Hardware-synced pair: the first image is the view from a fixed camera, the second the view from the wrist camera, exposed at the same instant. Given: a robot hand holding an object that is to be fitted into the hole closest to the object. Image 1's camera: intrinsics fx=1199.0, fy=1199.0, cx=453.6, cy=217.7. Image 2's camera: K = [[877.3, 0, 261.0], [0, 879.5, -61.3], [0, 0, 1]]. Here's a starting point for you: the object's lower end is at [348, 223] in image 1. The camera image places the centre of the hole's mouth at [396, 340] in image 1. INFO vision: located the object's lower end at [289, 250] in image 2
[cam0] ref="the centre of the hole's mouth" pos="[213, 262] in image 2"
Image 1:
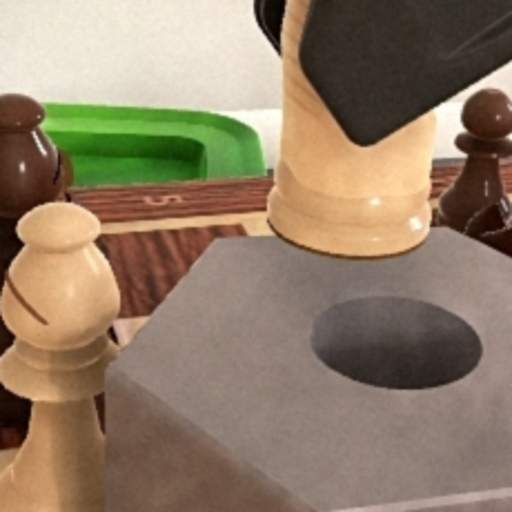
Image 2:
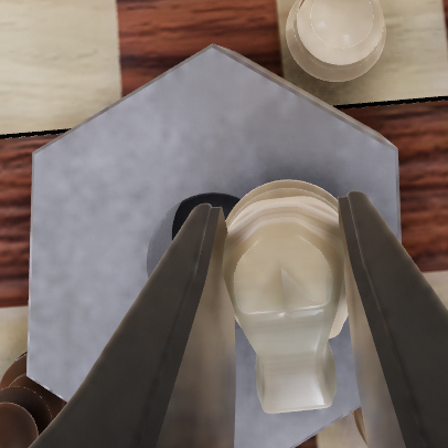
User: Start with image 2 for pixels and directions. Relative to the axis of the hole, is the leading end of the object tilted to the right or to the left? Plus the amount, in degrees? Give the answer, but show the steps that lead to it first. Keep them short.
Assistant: Leading end at [289, 250]
30 mm back along its center line: [288, 319]
If it were straight, that would be at [279, 311]
The difference has a component of 8.2 px to the right
At about 10.59 px/mm, that's 8.2 / 10.59 = 0.8 mm
Its rear end leans asin(0.8 / 30) = 2° that way, so its leading end points to the left
Answer: 2° left
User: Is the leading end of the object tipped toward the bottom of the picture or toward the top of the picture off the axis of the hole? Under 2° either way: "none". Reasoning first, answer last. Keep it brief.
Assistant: Leading end at [289, 250]
30 mm back along its center line: [288, 319]
If it were straight, that would be at [279, 311]
The difference has a component of 7.6 px toward the bottom of the picture
At about 11.2 px/mm, that's 7.6 / 11.2 = 0.7 mm
Its rear end leans asin(0.7 / 30) = 1° that way, so its leading end points toward the top of the picture
Answer: none
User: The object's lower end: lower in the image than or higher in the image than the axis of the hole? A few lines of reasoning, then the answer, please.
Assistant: Leading end at [289, 250], hole at [213, 262]
Gap along the axis ≈ 8.7 mm
Pushed straight in, it lands at [290, 238]
Its miss has a component of 24.9 px toward the top of the picture
Scale that way ≈ 7.58 px/mm
Offset = 24.9 / 7.58 = 3.3 mm
Answer: higher
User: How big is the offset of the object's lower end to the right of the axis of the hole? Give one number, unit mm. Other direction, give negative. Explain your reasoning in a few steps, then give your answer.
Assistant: Leading end at [289, 250], hole at [213, 262]
Gap along the axis ≈ 8.7 mm
Pushed straight in, it lands at [290, 238]
Its miss has a component of 77.7 px to the right
Scale that way ≈ 7.23 px/mm
Offset = 77.7 / 7.23 = 10.7 mm
Answer: 10.7
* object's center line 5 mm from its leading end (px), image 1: [352, 182]
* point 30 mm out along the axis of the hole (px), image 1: [427, 74]
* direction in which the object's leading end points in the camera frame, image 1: [-0.13, 0.91, 0.40]
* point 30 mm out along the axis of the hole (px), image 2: [180, 321]
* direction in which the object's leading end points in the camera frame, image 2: [0.03, 0.14, 0.99]
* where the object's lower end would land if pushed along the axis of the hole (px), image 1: [342, 292]
